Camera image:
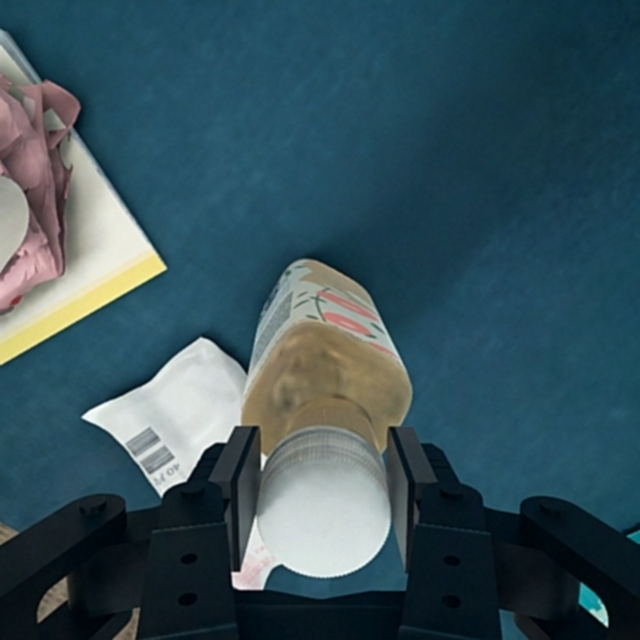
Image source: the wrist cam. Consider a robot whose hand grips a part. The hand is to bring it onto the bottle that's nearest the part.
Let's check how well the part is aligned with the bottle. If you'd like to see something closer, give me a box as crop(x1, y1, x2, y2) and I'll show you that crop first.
crop(210, 340, 470, 600)
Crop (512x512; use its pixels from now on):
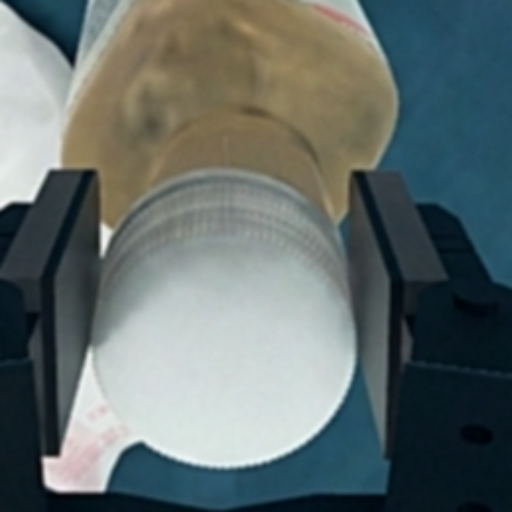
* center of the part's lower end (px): (224, 283)
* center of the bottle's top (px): (243, 261)
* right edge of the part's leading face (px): (349, 273)
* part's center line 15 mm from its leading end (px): (223, 338)
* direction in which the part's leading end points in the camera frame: [0.01, -0.20, 0.98]
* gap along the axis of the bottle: 9.3 mm
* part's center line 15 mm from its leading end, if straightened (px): (229, 348)
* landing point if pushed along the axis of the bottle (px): (221, 249)
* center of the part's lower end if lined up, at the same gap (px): (247, 296)
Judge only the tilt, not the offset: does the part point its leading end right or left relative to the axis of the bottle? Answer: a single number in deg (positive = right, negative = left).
3
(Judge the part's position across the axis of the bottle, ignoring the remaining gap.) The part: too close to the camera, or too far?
Too close
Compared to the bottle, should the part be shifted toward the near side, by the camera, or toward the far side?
Toward the far side, 2.7 mm.
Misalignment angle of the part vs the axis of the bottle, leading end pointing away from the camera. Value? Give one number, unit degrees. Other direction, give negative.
6
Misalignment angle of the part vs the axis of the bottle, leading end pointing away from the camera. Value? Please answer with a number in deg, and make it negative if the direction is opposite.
6
